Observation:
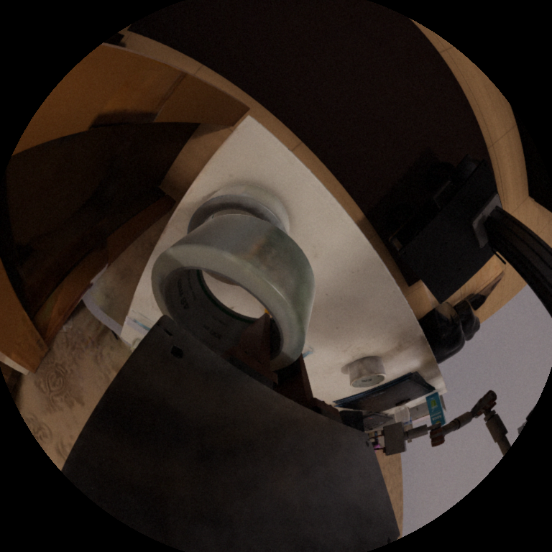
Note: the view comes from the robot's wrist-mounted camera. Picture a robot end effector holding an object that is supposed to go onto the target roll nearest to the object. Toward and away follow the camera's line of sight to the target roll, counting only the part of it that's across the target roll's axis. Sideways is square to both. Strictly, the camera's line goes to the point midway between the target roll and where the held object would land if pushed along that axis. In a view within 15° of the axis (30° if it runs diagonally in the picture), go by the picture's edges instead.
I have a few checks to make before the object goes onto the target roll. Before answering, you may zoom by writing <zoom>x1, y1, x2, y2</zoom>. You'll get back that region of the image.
<zoom>150, 140, 390, 380</zoom>
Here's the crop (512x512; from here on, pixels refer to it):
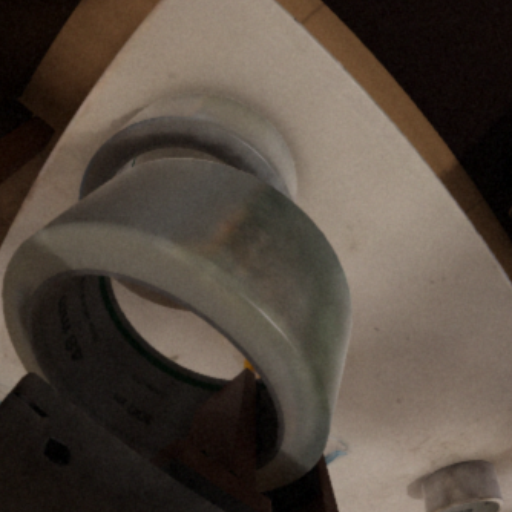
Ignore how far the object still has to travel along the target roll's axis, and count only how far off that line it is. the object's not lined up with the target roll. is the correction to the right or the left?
to the left
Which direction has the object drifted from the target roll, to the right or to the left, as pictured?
It has drifted to the right.
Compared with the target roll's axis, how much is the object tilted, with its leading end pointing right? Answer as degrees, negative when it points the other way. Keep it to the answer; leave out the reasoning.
12
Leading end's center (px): [202, 301]
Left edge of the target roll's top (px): [78, 190]
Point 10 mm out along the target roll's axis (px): [175, 239]
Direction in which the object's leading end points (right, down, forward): [0.27, -0.56, 0.78]
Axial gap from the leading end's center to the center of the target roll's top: 48.7 mm
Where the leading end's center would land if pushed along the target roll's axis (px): [223, 230]
